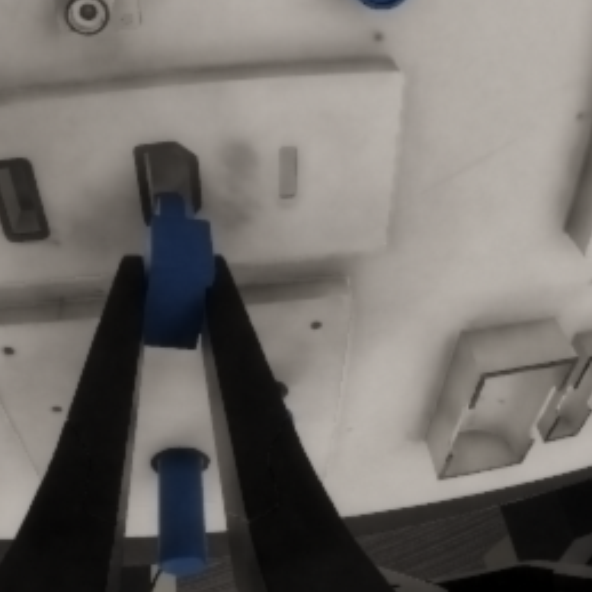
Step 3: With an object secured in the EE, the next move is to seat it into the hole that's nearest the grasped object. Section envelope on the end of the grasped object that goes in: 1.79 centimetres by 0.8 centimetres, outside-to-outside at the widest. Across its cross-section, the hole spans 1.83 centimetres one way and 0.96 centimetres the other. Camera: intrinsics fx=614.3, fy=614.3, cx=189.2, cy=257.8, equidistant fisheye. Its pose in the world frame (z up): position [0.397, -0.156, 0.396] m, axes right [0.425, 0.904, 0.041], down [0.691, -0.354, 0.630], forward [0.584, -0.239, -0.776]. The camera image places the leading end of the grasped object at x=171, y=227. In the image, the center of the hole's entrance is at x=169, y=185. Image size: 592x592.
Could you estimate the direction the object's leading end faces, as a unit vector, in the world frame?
[0.00, -0.01, -1.00]
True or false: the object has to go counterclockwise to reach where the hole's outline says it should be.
True.
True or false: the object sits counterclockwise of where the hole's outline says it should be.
False.
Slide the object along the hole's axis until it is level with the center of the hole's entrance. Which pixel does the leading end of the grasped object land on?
x=170, y=206
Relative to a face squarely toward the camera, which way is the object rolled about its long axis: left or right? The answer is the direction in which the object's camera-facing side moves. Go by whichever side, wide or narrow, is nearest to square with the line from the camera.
right
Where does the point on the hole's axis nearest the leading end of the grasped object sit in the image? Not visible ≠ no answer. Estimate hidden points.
x=169, y=206
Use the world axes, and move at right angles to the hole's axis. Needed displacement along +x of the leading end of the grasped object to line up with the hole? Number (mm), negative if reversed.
-5
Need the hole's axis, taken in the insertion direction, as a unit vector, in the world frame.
[0.00, 0.00, -1.00]
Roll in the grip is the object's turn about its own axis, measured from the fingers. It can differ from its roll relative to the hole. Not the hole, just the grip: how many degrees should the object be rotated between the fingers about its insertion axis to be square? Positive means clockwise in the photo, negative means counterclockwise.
-9°
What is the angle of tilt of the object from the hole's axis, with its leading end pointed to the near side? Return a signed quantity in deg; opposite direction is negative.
0
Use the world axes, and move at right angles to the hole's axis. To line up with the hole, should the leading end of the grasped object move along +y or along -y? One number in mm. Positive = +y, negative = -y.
2
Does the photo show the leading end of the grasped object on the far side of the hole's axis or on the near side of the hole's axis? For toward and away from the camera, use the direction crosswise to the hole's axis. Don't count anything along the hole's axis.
far side
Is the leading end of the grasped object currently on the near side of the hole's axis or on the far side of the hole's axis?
far side
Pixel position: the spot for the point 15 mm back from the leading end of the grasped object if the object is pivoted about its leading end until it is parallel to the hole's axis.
x=172, y=270
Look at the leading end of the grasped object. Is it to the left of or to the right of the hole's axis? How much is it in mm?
0 mm
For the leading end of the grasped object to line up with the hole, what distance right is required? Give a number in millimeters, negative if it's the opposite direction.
0
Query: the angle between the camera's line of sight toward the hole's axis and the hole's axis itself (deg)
32
